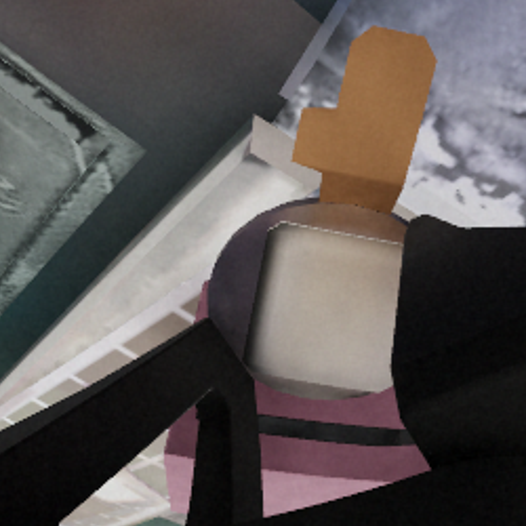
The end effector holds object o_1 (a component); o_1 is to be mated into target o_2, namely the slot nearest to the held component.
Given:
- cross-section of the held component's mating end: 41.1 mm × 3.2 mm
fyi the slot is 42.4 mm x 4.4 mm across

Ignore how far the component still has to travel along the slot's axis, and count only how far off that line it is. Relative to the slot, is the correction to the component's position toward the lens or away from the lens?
Away from the lens

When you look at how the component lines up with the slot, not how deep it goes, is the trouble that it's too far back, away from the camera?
No

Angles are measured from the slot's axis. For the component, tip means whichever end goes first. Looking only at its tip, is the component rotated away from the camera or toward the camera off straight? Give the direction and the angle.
Toward the camera, 15°

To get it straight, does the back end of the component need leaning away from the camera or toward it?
Toward the camera

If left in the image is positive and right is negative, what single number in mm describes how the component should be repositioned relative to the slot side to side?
-1.5 mm

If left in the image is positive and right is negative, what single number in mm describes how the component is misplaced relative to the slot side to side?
+1.5 mm
